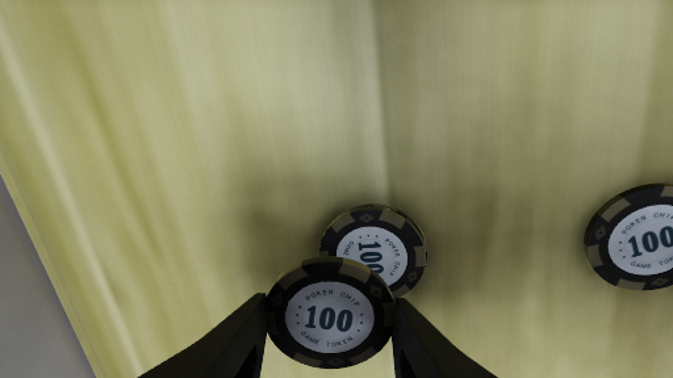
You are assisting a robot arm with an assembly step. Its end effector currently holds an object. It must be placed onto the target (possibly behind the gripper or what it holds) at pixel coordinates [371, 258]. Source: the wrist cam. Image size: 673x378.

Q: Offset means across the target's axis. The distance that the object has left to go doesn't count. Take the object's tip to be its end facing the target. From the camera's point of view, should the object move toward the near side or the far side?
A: Toward the near side.

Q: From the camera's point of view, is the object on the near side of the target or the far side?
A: The far side.

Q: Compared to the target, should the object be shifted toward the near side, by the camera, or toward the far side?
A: Toward the near side, 4.0 mm.

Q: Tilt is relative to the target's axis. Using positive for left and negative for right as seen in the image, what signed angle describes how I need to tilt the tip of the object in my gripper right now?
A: -7°

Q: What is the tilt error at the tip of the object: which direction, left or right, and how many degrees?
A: Left, 7°

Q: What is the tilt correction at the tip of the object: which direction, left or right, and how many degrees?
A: Right, 7°

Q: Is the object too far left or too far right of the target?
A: left

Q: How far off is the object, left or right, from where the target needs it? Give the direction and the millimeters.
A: 11.0 mm left
